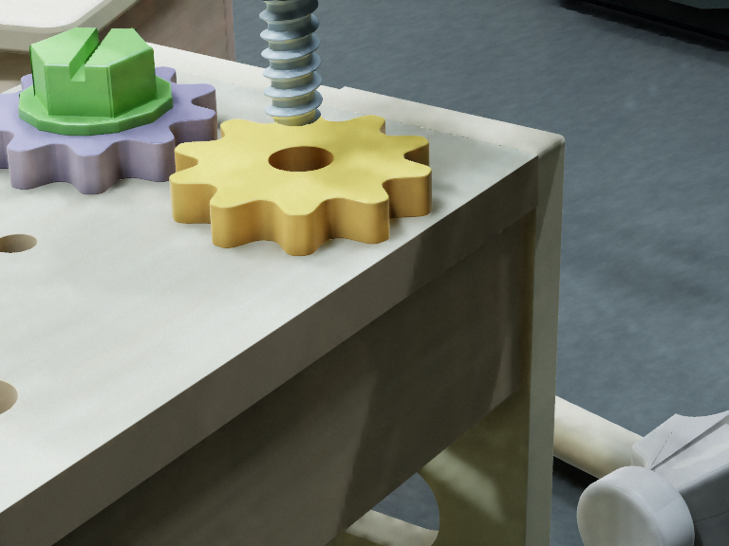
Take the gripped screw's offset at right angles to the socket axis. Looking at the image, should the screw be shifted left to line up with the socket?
No

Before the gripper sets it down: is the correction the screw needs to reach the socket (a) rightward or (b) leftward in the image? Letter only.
a

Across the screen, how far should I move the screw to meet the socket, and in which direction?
1.0 mm to the right

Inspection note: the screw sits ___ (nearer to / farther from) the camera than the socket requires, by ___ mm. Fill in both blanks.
Nearer to, 1.4 mm

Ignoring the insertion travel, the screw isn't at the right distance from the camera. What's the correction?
Move it farther from the camera.

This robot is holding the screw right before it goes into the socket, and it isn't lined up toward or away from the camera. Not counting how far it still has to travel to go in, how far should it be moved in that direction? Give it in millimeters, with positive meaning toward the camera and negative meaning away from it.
-1.4 mm
